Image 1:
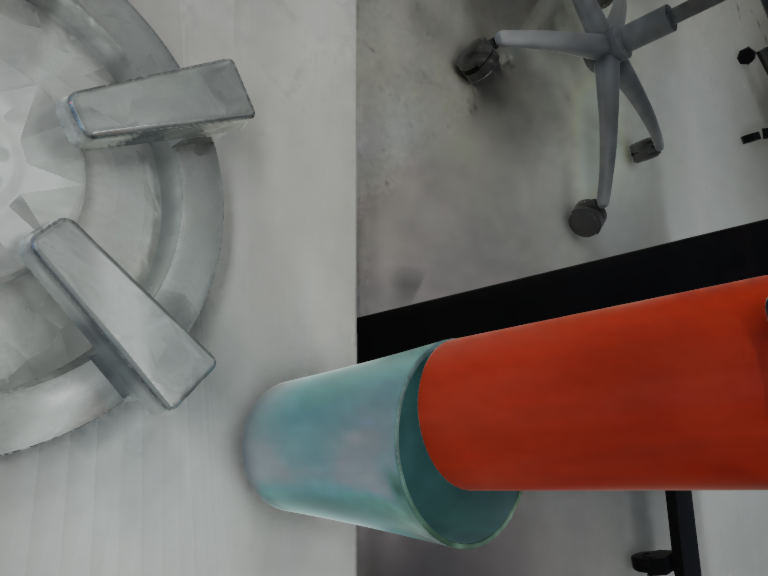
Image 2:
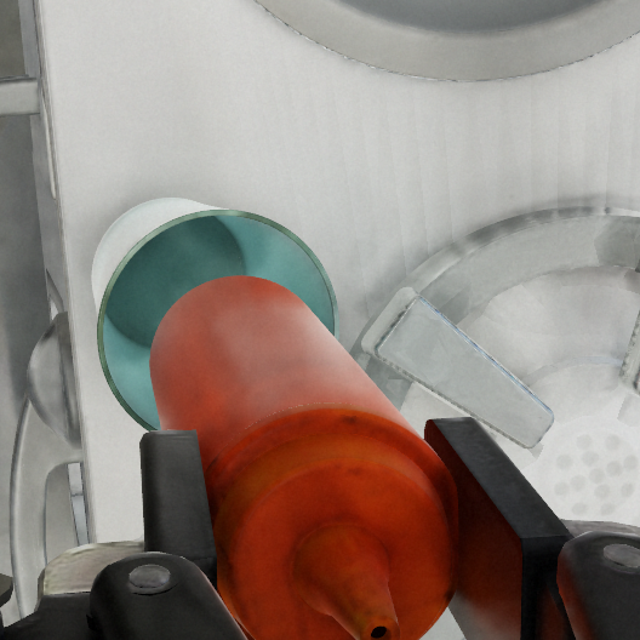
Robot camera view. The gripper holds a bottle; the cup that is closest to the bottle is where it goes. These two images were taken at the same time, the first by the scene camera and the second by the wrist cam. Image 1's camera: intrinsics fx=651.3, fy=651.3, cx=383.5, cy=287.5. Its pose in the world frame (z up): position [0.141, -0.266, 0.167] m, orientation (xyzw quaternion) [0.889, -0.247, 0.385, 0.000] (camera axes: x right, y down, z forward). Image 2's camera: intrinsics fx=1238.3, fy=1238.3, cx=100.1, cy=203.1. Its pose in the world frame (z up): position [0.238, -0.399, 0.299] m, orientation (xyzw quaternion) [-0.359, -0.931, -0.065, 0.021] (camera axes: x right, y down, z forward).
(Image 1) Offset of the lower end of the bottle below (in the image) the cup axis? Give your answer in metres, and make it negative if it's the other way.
-0.0060
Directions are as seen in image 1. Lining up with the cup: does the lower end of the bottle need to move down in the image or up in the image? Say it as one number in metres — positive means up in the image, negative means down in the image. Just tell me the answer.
-0.0060
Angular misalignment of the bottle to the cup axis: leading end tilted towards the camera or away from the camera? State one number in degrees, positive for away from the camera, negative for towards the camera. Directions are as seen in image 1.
-4
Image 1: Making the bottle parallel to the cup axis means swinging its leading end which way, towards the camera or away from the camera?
Away
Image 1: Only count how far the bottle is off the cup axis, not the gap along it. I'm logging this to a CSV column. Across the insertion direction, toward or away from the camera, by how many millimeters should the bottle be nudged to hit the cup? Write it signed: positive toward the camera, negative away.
-2.4
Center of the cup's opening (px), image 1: (468, 439)
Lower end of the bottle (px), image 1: (463, 413)
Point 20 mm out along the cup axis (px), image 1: (542, 437)
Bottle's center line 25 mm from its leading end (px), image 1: (562, 402)
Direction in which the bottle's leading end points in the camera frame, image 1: [-0.73, 0.21, 0.65]
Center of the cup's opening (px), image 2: (219, 331)
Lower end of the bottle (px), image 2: (237, 361)
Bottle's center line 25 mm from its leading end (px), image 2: (257, 400)
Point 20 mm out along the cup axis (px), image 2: (240, 355)
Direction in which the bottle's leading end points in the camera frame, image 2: [-0.03, -0.15, 0.99]
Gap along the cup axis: 0.0012 m
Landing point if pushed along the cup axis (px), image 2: (236, 360)
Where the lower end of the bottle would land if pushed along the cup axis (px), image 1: (459, 413)
